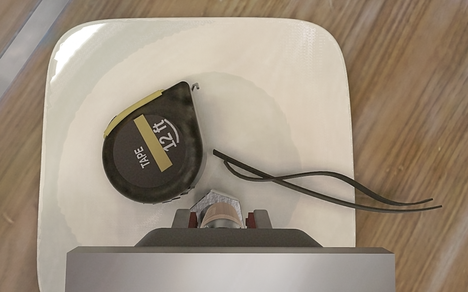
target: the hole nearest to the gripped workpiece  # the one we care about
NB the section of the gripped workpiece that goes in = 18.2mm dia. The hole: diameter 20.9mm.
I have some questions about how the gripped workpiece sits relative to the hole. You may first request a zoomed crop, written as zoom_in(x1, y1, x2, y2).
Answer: zoom_in(180, 170, 280, 270)
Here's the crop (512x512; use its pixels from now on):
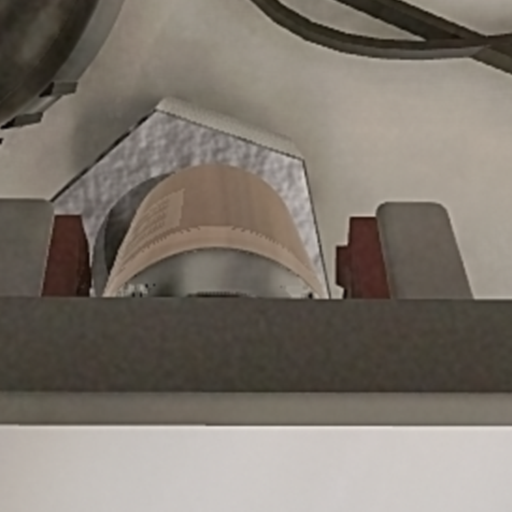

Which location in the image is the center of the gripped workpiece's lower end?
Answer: (212, 248)

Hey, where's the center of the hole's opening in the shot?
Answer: (185, 265)

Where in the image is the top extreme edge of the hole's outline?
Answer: (185, 171)

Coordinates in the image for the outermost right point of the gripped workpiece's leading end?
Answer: (297, 247)

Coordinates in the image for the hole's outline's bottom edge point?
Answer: (184, 361)

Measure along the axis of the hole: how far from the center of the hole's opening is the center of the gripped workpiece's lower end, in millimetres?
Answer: Hard to tell when looking along the axis: roughly 0 to 14 mm. A look from the side would help.

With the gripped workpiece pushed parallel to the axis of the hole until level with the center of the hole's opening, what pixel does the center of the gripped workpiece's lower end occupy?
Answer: (213, 236)

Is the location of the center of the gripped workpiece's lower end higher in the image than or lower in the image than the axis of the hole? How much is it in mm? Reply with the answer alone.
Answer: 3.2 mm higher

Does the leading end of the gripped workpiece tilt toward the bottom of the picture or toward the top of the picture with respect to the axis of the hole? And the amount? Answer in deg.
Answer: 1° up

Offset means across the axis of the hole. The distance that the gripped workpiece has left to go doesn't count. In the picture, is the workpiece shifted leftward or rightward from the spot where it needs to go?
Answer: It's shifted rightward.

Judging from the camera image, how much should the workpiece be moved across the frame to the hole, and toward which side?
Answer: 3.2 mm toward the left

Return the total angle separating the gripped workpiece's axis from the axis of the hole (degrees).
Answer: 1
